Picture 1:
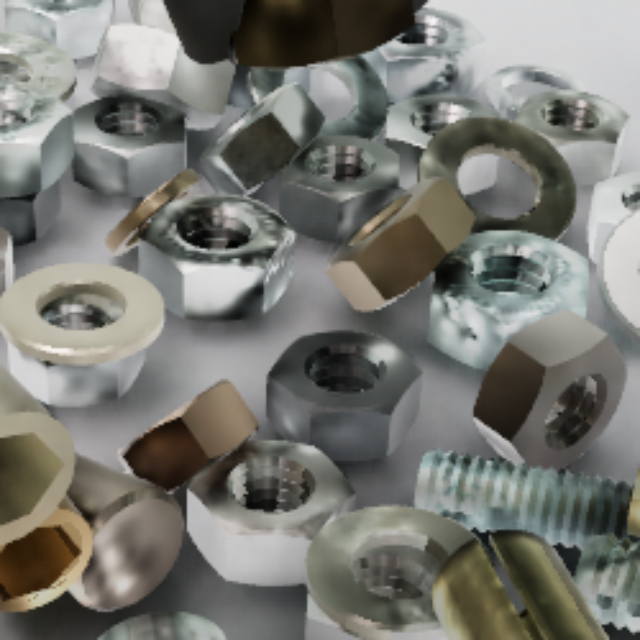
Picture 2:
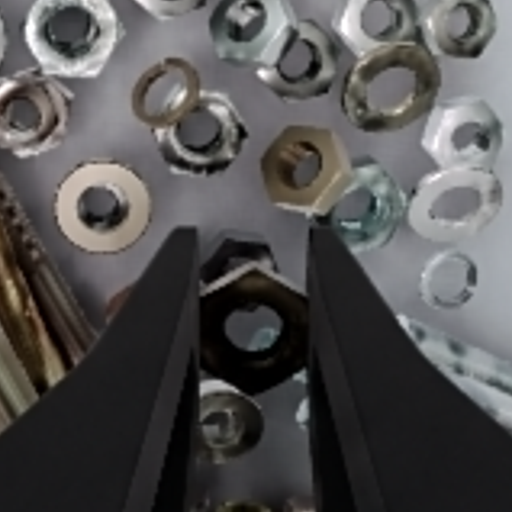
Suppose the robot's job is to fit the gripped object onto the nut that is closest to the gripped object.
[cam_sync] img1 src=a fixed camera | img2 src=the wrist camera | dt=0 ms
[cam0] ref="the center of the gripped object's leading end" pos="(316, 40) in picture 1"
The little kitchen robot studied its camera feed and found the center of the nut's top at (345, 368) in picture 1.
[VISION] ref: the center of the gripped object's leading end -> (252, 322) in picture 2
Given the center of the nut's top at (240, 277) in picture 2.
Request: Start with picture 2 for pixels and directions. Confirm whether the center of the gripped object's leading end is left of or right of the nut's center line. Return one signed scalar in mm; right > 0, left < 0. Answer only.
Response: -1

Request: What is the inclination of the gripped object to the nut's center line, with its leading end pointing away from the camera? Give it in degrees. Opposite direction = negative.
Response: 14.4

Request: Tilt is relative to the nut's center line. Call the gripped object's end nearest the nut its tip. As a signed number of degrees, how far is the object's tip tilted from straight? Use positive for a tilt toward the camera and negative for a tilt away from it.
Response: -14.4°

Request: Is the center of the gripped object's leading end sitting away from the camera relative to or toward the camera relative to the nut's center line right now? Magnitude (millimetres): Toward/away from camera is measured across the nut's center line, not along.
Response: toward, 6 mm

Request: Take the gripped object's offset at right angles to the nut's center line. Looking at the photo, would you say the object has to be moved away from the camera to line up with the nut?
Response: Yes

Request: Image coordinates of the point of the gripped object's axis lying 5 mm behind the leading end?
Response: (253, 330)

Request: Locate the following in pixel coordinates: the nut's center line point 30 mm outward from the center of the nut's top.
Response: (272, 357)

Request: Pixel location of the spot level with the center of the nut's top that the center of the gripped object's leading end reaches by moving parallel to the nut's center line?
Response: (224, 248)

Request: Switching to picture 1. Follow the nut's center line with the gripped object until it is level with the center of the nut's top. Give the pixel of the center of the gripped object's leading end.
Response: (302, 339)

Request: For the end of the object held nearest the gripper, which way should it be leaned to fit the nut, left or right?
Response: right

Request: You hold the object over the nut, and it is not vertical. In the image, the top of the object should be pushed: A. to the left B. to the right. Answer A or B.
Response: B
